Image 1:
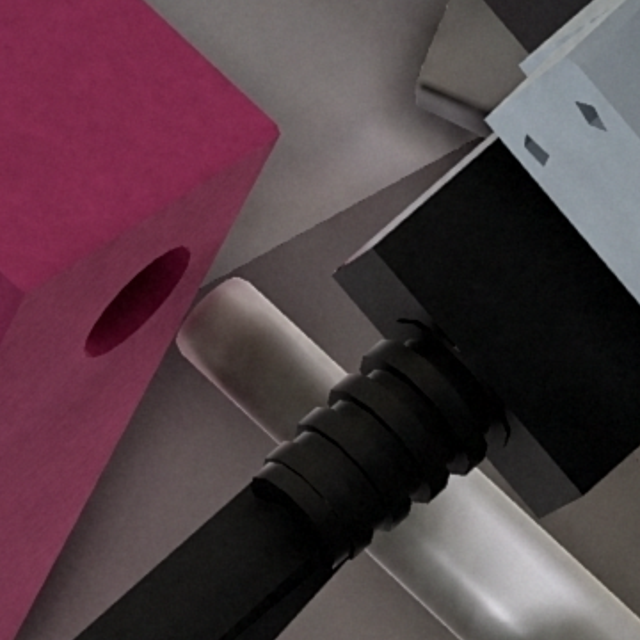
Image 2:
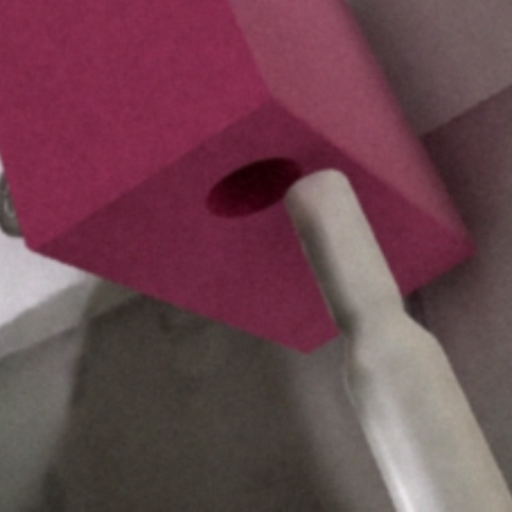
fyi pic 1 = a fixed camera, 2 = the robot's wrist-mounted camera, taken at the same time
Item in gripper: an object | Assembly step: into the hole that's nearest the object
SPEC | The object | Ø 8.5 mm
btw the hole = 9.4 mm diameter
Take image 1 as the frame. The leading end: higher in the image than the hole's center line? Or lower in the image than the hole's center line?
higher
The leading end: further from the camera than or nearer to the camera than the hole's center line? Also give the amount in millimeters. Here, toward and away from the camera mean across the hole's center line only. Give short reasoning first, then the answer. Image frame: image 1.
Image 1: leading end at [206, 309], hole at [137, 302]
Image 2: leading end at [313, 187], hole at [254, 188]
Let g be the gap along the axis, d the offset away from image 1's camera, and s the offset downward in image 1
s ≈ -2.6 mm
In image 1 it looks 3.5 mm out along the axis: 0.96 g + 0.27 d = 3.5
In image 2 it looks 5.0 mm across the axis (right is positive): 0.88 d - 0.47 s = 5.0
Solving: g = 2.4 mm, d = 4.3 mm
=> further, 4.3 mm
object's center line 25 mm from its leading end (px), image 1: [487, 570]
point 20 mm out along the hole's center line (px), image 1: [361, 513]
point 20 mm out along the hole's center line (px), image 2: [337, 385]
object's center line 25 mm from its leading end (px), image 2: [427, 442]
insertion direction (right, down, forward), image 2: [-0.39, -0.76, 0.52]
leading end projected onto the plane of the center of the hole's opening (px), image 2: [303, 165]
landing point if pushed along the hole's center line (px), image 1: [179, 284]
